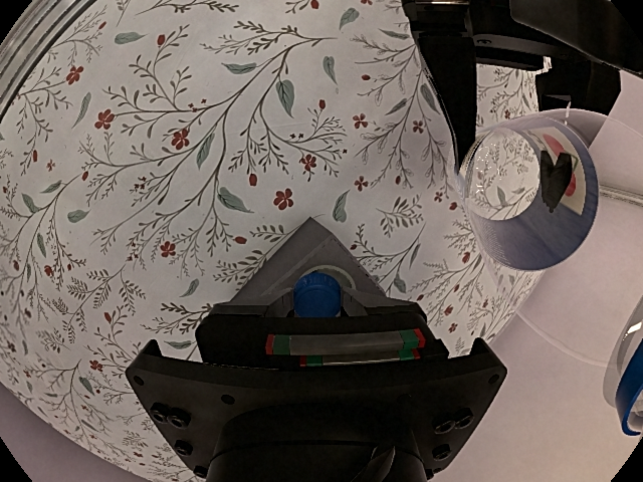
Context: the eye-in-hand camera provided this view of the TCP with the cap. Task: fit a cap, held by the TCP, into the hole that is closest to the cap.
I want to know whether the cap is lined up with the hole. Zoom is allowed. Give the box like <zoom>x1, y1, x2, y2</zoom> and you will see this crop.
<zoom>260, 210, 390, 340</zoom>
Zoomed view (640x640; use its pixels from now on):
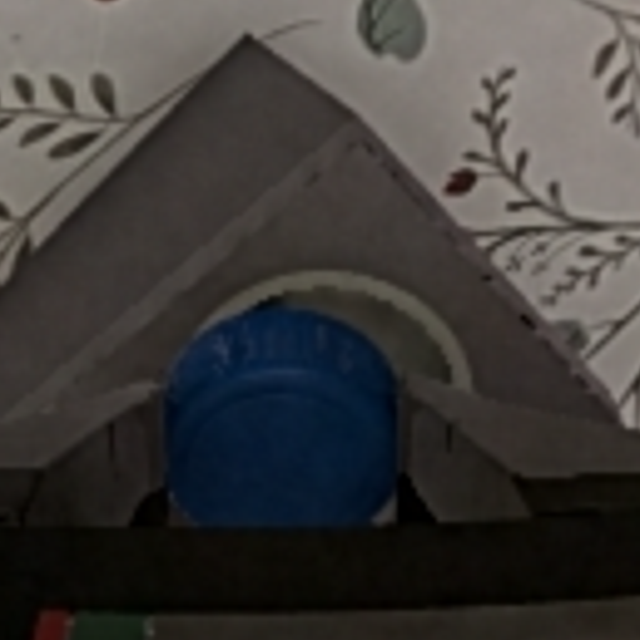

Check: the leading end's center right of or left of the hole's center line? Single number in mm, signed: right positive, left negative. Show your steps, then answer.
Leading end at (282, 407), hole at (323, 409)
Gap along the axis ≈ 3.6 mm
Pushed straight in, it lands at (282, 394)
Its miss has a component of 41.3 px left
Scale that way ≈ 7.77 px/mm
Offset = 41.3 / 7.77 = 5.3 mm
Final answer: -5.3

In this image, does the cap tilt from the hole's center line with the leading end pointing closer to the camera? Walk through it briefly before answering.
If it were straight, the cap would be seen about 27° from end-on
It's seen about 37° from end-on
Its tail end leans 37 - 27 = 10° farther from the camera, so its leading end points closer to the camera
Final answer: yes

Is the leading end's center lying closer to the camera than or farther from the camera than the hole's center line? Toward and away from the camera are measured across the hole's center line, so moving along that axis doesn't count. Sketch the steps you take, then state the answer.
Leading end at (282, 407), hole at (323, 409)
Gap along the axis ≈ 3.6 mm
Pushed straight in, it lands at (282, 394)
Its miss has a component of 14.3 px closer to the camera
Scale that way ≈ 6.82 px/mm
Offset = 14.3 / 6.82 = 2.1 mm
Final answer: closer
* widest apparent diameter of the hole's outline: 266 px
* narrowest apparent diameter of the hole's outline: 232 px
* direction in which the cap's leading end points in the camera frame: [0.00, -0.42, 0.91]
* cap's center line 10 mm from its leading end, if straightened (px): (280, 445)
